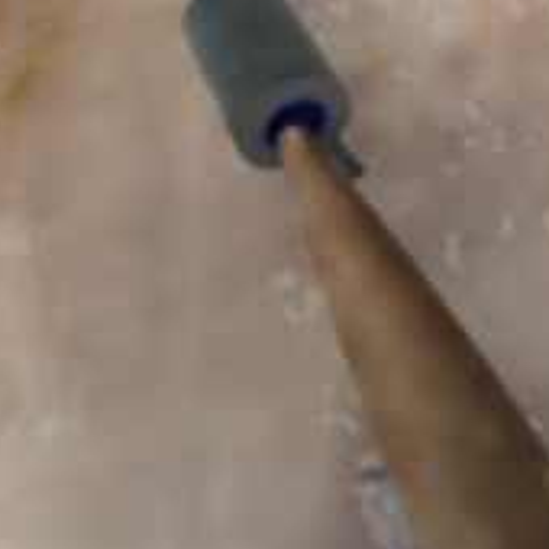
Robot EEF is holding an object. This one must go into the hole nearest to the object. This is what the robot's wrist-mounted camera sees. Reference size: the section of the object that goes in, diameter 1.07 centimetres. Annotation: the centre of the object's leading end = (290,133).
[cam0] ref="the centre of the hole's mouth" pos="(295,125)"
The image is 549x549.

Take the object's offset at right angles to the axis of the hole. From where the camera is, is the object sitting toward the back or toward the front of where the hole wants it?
front
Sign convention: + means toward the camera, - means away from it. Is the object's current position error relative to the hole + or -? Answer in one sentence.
The error is +.
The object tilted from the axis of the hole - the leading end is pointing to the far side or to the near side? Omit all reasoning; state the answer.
far side
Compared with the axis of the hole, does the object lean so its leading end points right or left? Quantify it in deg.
1° right
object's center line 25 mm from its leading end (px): (339,225)
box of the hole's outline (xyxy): [265, 101, 325, 149]
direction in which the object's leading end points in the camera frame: [-0.43, -0.80, 0.42]
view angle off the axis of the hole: 50°
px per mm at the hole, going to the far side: 3.3
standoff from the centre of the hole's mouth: 3.0 mm
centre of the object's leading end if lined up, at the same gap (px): (301,135)
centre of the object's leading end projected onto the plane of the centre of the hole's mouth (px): (284,123)
